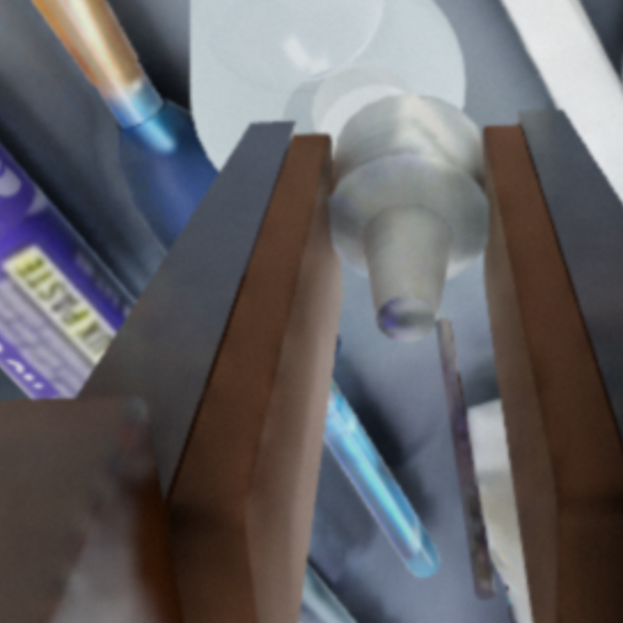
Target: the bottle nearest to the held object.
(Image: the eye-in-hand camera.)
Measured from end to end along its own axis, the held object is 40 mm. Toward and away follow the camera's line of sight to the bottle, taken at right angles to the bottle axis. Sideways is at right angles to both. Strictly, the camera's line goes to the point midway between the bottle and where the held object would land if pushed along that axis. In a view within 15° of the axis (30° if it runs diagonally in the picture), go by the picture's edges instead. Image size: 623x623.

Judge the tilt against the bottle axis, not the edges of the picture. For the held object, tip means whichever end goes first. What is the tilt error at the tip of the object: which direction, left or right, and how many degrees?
Right, 15°
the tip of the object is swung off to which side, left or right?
right
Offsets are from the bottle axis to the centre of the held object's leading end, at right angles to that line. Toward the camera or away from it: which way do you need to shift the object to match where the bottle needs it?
Toward
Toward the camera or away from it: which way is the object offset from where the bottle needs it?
Away
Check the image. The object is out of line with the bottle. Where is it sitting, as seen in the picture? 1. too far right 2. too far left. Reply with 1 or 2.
1
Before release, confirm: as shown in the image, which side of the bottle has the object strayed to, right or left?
Right
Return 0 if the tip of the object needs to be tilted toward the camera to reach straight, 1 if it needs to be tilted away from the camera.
1
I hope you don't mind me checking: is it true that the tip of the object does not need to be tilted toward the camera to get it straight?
Yes
